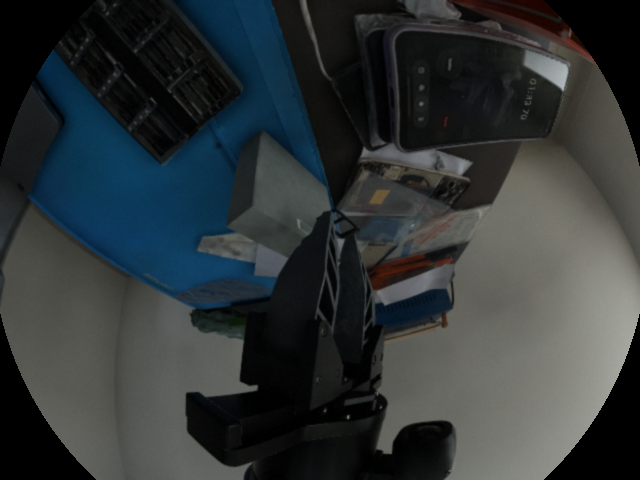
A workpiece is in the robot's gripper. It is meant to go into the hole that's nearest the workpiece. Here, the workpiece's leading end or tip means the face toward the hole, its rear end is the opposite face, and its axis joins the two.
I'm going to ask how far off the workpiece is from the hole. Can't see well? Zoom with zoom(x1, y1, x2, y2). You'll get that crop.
zoom(270, 180, 380, 290)
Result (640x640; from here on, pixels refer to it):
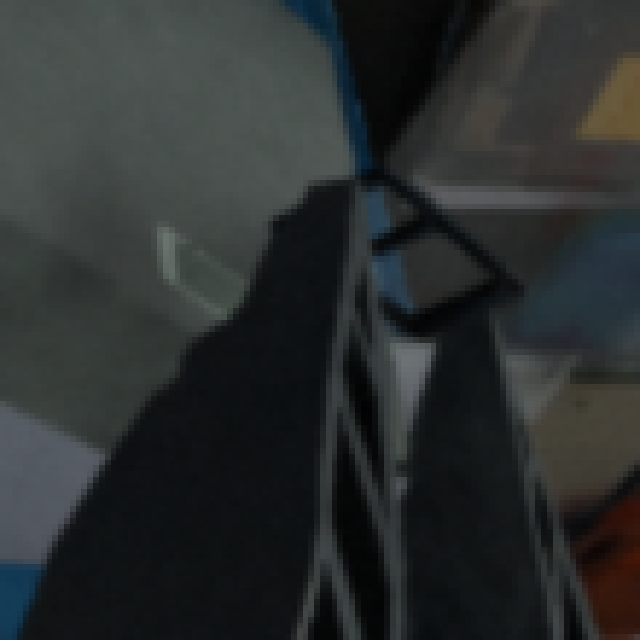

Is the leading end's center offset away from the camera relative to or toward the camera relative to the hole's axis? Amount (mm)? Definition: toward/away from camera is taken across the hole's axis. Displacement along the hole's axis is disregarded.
toward, 7.5 mm

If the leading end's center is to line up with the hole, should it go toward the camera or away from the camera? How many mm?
away, 7.5 mm

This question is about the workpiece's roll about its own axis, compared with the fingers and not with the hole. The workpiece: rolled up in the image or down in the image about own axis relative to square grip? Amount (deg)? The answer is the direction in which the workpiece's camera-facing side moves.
down, 1°

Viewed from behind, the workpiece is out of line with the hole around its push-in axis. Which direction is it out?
Counterclockwise
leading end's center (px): [345, 288]
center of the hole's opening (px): [275, 326]
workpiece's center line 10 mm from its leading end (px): [427, 249]
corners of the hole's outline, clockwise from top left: [172, 235], [357, 362], [365, 405], [177, 283]
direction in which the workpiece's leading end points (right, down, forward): [-0.81, 0.38, 0.44]
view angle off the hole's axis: 64°

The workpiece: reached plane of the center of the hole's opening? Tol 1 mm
no
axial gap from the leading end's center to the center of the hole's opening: 12.8 mm
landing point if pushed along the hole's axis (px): [248, 338]
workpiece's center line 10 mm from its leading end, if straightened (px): [426, 247]
